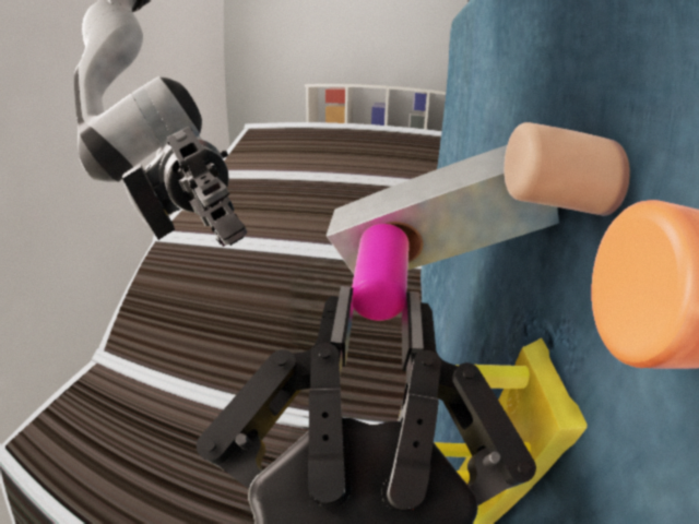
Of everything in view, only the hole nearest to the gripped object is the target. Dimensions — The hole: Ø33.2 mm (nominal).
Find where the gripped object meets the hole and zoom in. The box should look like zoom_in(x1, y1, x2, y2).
zoom_in(330, 180, 460, 310)
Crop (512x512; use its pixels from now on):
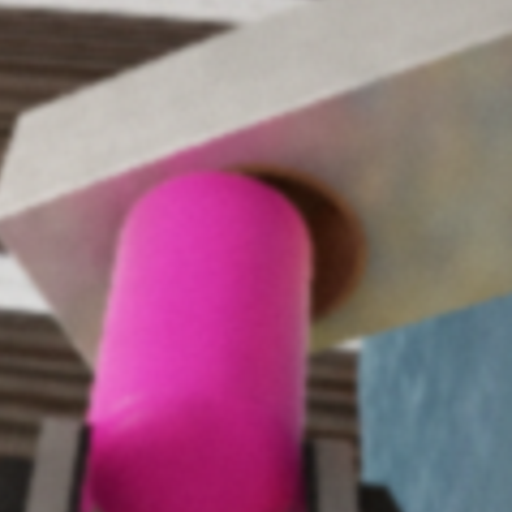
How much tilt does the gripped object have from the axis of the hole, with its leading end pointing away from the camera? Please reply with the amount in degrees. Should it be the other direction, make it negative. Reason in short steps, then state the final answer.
Leading end at [215, 252]
50 mm back along its center line: [197, 465]
If it were straight, that would be at [191, 482]
The difference has a component of 16.8 px closer to the camera
At about 4.85 px/mm, that's 16.8 / 4.85 = 3.5 mm
Its rear end leans asin(3.5 / 50) = 4° that way, so its leading end points farther from the camera
Answer: 4
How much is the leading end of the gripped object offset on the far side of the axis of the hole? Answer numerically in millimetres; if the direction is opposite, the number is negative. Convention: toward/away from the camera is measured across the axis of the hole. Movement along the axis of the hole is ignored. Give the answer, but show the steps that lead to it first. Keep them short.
Leading end at [215, 252], hole at [258, 254]
Gap along the axis ≈ 2.3 mm
Pushed straight in, it lands at [215, 243]
Its miss has a component of 7.7 px closer to the camera
Scale that way ≈ 4.68 px/mm
Offset = 7.7 / 4.68 = 1.6 mm
Answer: -1.6
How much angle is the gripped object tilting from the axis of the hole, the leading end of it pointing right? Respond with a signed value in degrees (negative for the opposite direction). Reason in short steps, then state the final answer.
Leading end at [215, 252]
50 mm back along its center line: [197, 465]
If it were straight, that would be at [191, 482]
The difference has a component of 4.9 px right
At about 7.4 px/mm, that's 4.9 / 7.4 = 0.7 mm
Its rear end leans asin(0.7 / 50) = 1° that way, so its leading end points left
Answer: -1
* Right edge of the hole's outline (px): [357, 262]
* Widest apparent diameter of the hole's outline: 196 px
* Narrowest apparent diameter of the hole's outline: 154 px
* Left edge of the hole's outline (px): [159, 247]
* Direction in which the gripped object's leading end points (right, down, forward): [0.13, -0.61, 0.78]
